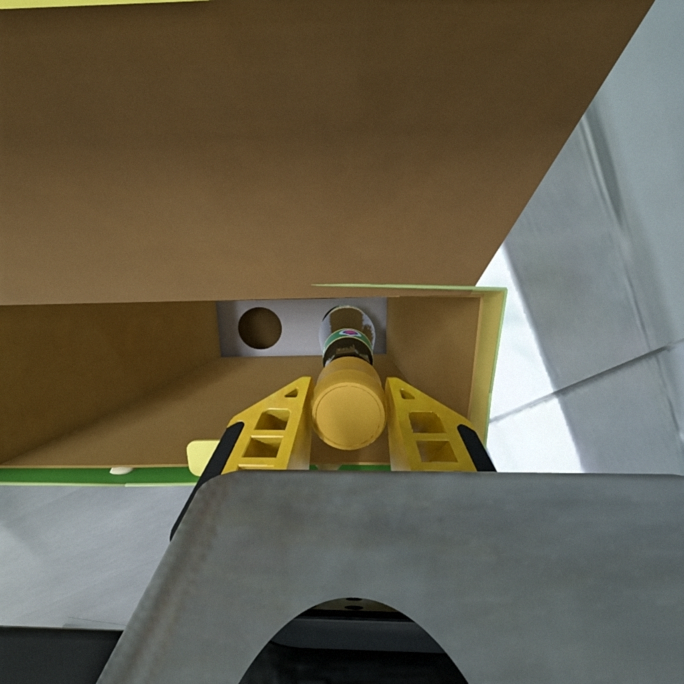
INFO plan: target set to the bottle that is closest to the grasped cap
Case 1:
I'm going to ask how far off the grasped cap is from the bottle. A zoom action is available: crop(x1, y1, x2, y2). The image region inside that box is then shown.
crop(300, 320, 410, 430)
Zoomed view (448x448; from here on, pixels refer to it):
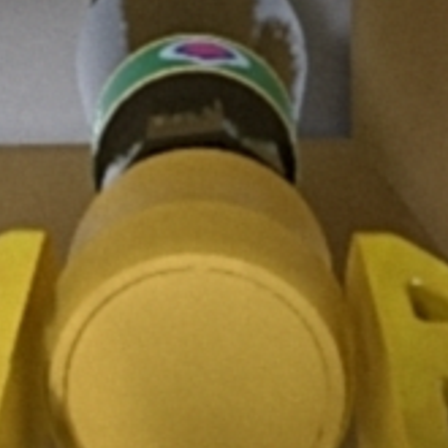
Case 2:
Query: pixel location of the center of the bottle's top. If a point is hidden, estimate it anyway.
[197, 225]
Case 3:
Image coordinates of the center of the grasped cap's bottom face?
[199, 273]
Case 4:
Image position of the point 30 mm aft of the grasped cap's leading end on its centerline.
[196, 376]
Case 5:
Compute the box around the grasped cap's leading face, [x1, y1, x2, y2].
[70, 147, 328, 392]
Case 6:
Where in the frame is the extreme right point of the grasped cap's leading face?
[328, 270]
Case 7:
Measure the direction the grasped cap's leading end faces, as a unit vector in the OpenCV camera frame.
[0.03, -0.19, 0.98]
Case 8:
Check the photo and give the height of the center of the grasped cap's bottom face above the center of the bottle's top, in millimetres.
10.9 mm
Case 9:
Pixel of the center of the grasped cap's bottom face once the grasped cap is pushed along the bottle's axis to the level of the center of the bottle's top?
[198, 246]
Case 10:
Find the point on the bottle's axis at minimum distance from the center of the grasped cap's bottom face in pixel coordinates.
[198, 250]
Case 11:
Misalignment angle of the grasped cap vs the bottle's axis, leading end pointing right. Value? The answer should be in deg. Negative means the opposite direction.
+1
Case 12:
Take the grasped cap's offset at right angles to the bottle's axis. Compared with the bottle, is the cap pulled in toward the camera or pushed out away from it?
Pushed out
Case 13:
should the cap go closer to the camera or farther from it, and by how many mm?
closer to the camera, 3.1 mm
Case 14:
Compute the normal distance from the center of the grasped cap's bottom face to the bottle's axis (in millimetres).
3.1 mm
